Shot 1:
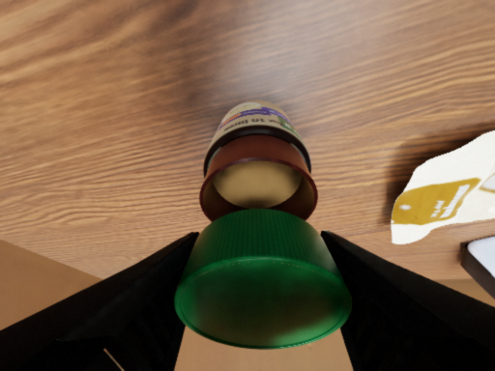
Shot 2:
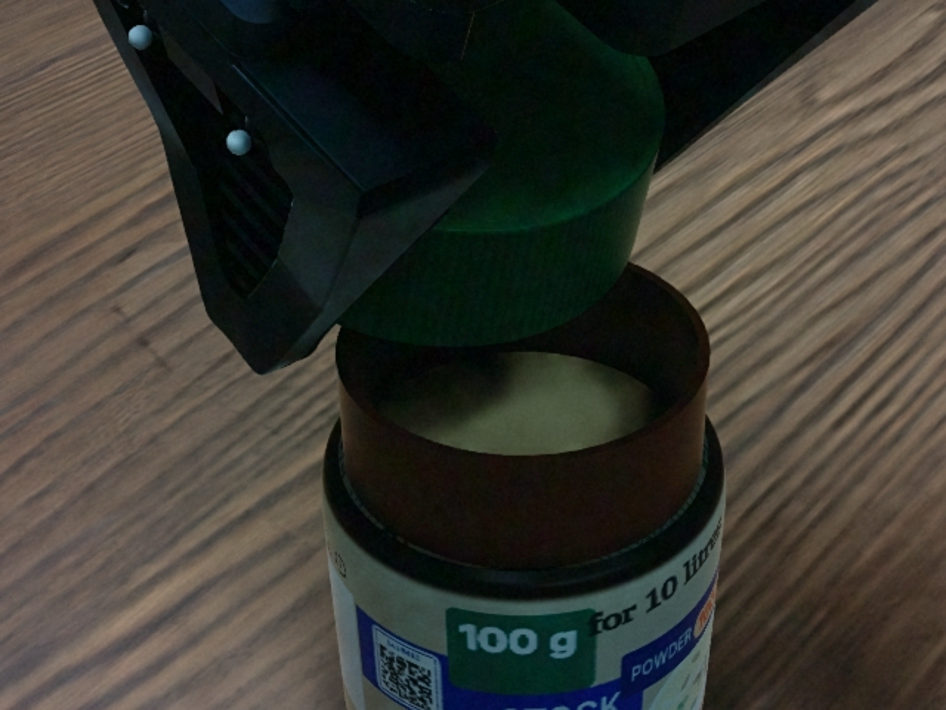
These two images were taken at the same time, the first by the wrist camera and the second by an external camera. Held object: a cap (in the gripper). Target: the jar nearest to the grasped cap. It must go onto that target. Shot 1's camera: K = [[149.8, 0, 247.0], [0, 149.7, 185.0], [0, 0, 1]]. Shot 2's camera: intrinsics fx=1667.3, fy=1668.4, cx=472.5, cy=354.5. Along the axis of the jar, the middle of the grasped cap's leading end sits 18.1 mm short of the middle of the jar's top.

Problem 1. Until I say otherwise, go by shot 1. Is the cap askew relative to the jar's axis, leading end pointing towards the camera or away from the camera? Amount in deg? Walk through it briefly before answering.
If it were straight, the cap would be seen about 68° from end-on
It's seen about 54° from end-on
Its rear end leans 68 - 54 = 14° towards the camera, so its leading end points away from the camera
Final answer: 14° away

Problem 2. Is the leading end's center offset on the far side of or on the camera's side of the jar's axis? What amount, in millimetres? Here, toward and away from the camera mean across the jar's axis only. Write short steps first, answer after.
Shot 1: leading end at [258, 261], jar at [257, 207]
Shot 2: leading end at [428, 190], jar at [522, 343]
Let g be the gap along the axis, d the offset away from shot 1's camera, and s the offset to the right in shot 1
s ≈ -0.5 mm
In shot 1 it looks 28.2 mm out along the axis: 0.76 g + 0.65 d = 28.2
In shot 2 it looks -14.9 mm across the axis (right is positive): -0.68 d - 0.73 s = -14.9
Solving: g = 17.9 mm, d = 22.4 mm
Final answer: 22.4 mm to the far side
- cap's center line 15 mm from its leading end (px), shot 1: [259, 293]
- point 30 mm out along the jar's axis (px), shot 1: [259, 270]
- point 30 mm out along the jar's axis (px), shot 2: [521, 177]
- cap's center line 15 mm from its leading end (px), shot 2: [440, 117]
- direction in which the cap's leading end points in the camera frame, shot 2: [-0.14, 0.67, 0.73]
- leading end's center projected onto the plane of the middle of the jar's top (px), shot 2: [432, 284]
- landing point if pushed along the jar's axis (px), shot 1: [257, 230]

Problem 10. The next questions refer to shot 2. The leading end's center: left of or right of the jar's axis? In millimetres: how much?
14.3 mm left

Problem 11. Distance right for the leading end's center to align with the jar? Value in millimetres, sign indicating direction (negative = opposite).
+14.3
